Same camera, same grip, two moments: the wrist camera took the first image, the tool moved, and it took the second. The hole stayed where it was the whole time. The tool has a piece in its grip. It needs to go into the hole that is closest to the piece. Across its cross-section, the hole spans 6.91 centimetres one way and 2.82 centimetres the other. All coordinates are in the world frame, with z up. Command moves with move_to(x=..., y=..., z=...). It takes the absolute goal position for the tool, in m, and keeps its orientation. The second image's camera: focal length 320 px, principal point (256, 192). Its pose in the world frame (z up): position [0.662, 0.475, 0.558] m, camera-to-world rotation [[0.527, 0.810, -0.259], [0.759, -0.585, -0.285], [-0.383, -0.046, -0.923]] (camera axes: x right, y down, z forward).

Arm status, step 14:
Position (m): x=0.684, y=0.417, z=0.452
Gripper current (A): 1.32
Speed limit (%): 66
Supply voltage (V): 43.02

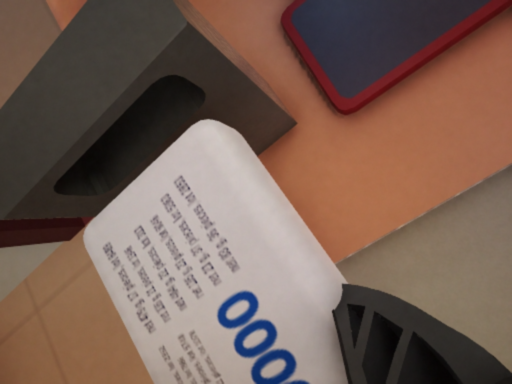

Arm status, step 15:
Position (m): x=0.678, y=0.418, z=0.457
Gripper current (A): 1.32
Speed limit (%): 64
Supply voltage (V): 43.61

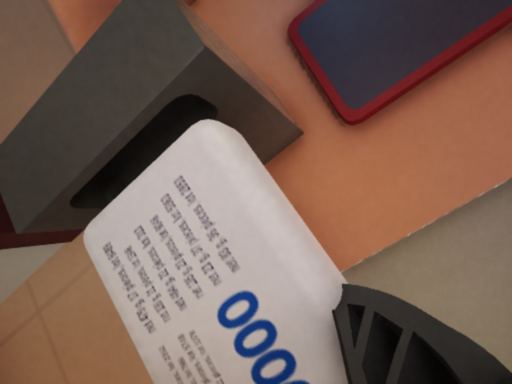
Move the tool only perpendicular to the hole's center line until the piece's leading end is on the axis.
move_to(x=0.678, y=0.414, z=0.450)
